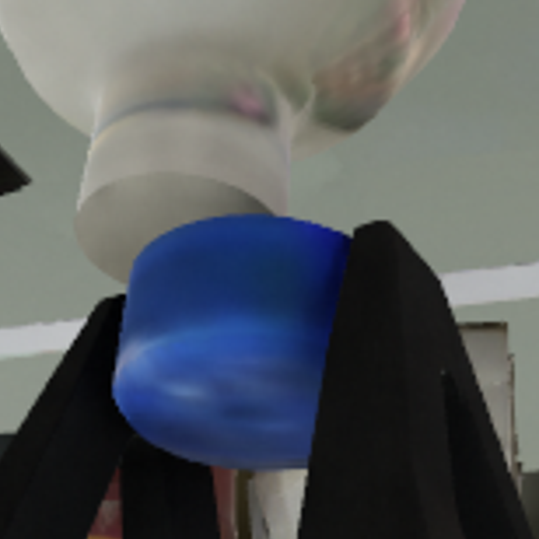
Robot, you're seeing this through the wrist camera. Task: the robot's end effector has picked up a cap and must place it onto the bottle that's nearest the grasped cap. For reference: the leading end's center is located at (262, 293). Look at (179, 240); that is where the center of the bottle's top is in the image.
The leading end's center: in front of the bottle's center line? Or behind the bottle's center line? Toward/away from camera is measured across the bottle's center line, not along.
in front

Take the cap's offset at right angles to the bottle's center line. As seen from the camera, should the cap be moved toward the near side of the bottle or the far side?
far

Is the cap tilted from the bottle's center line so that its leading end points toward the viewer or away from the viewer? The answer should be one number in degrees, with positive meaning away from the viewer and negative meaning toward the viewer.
-1

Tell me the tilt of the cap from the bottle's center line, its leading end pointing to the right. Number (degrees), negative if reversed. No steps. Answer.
0
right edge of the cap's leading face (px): (393, 305)
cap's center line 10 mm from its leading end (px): (256, 377)
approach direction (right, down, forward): [0.01, -0.82, 0.57]
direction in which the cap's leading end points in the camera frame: [0.02, -0.83, 0.55]
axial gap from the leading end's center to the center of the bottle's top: 8.0 mm
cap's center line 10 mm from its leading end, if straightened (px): (257, 376)
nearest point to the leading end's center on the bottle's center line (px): (172, 300)
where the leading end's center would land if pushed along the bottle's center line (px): (265, 233)
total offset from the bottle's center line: 10.0 mm
